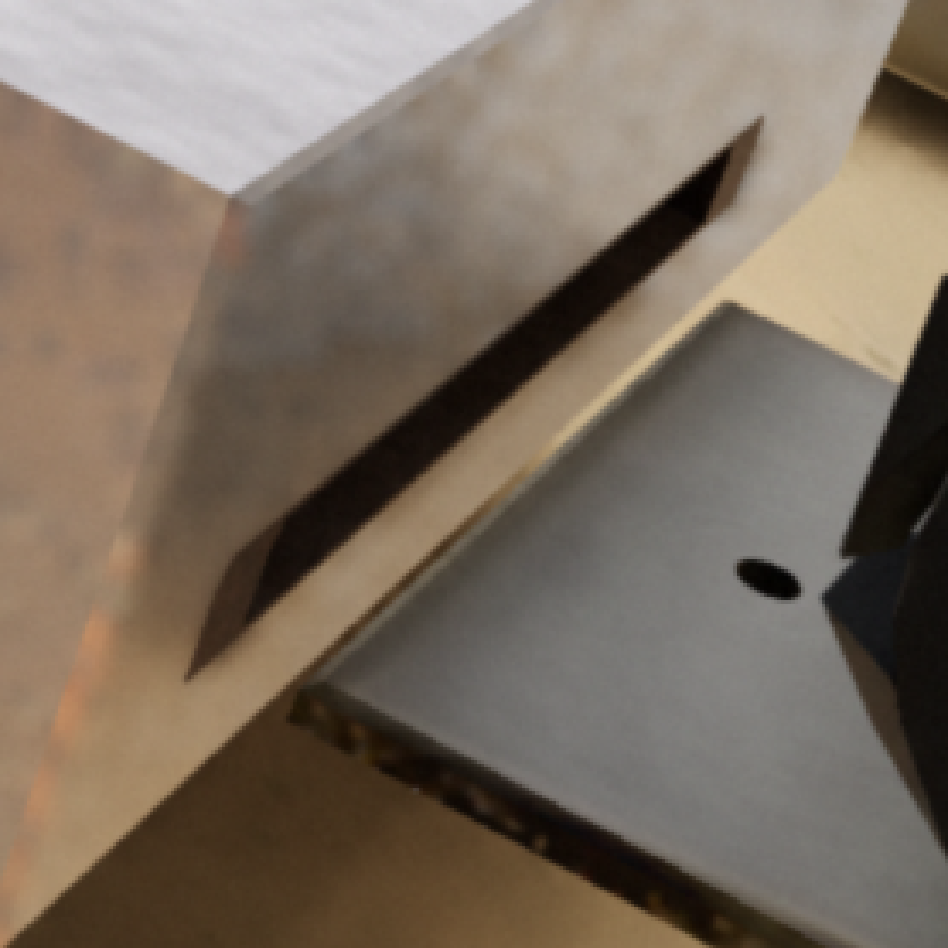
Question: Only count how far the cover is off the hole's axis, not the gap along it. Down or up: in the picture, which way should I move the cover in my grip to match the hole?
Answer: up
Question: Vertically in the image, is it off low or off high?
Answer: Low
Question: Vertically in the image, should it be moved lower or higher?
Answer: Higher
